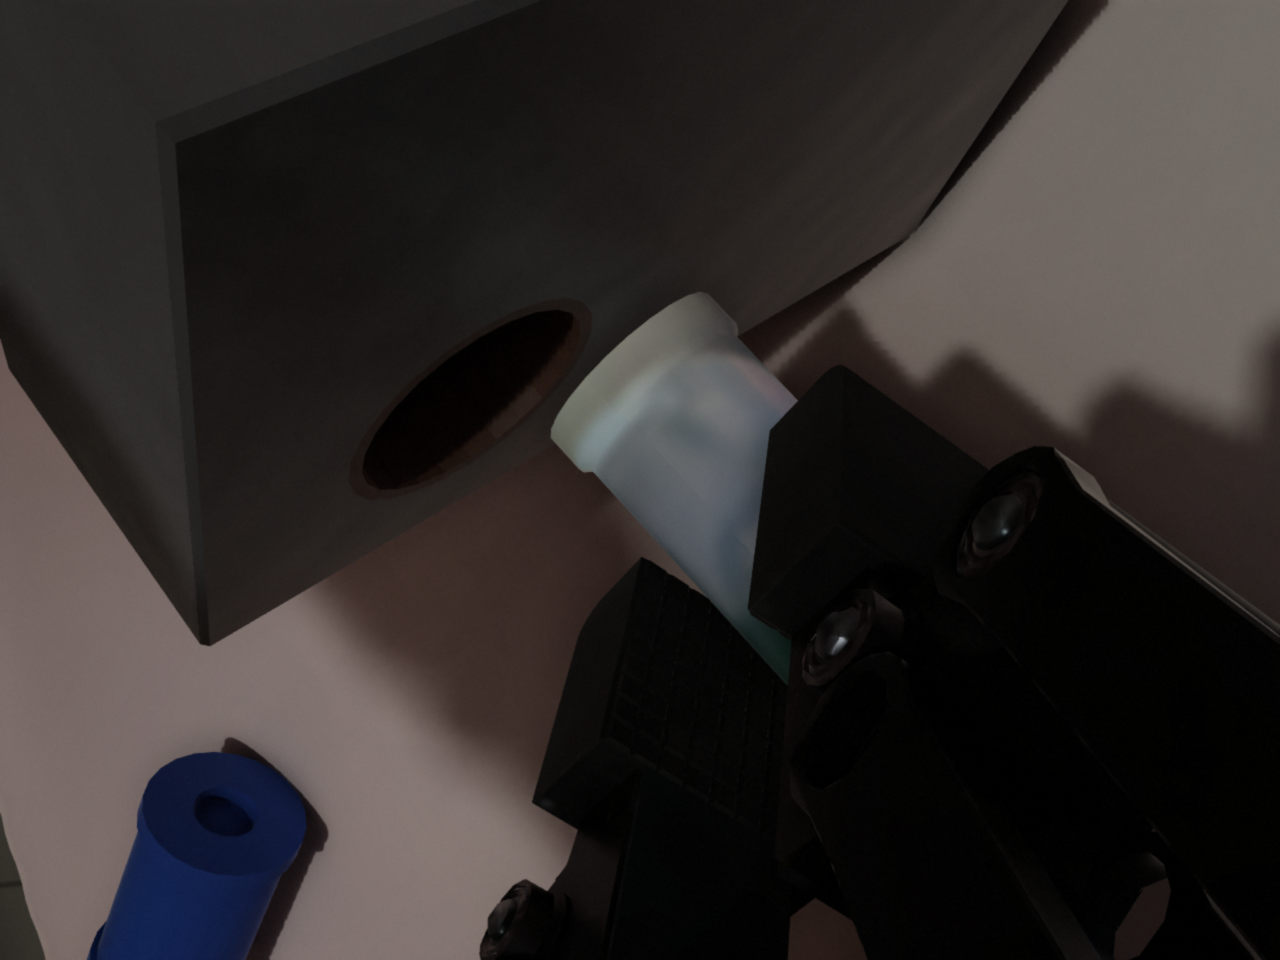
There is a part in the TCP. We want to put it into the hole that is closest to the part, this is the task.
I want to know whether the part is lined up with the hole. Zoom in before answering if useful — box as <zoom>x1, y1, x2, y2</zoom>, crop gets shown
<zoom>270, 0, 970, 700</zoom>
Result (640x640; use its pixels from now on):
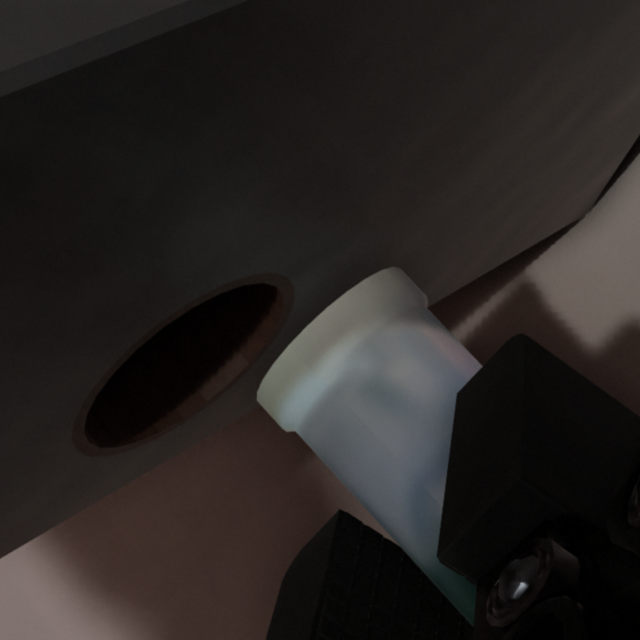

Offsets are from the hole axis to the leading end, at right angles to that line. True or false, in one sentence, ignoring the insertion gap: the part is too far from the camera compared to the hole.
True, it is too far from the camera.

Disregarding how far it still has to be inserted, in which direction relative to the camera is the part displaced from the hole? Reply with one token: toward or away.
away

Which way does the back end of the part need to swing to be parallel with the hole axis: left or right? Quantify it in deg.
left, 3.1°

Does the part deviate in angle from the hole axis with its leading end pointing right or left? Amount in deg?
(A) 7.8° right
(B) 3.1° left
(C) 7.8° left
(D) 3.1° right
B

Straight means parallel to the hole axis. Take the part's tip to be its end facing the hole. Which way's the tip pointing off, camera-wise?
Toward the camera.

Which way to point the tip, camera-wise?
Away from the camera.
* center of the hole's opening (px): (187, 368)
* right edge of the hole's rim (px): (281, 291)
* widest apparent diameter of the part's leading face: 195 px
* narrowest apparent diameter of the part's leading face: 44 px
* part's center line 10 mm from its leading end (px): (417, 431)
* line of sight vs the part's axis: 77.0°
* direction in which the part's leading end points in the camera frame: [-0.67, -0.73, 0.16]
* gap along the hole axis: 2.8 mm
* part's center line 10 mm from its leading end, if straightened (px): (411, 434)
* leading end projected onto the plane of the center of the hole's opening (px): (307, 310)
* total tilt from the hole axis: 5.1°
